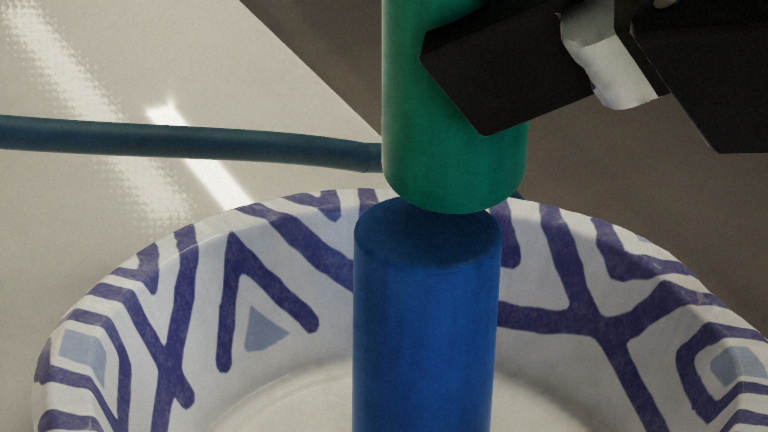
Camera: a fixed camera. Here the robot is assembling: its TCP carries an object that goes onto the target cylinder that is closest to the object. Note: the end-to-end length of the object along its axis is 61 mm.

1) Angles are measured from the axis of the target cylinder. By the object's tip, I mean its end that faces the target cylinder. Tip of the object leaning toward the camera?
No

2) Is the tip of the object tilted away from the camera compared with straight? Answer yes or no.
yes

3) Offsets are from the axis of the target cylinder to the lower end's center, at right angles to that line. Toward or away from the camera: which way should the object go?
Toward the camera

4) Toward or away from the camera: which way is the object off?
Away from the camera

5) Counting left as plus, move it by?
4.6 mm

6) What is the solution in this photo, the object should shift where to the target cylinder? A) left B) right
A

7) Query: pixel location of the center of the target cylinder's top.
[428, 228]

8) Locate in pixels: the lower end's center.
[453, 166]

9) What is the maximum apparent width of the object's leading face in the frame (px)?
143 px

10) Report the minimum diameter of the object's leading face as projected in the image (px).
97 px

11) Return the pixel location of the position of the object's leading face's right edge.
[525, 168]

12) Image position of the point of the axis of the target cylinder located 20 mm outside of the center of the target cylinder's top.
[430, 138]

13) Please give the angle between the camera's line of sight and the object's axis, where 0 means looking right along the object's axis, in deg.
47°

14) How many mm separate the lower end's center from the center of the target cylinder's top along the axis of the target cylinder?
10.1 mm

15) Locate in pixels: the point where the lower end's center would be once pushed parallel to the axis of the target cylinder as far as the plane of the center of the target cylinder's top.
[451, 210]

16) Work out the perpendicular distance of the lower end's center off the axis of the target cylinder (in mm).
8.5 mm
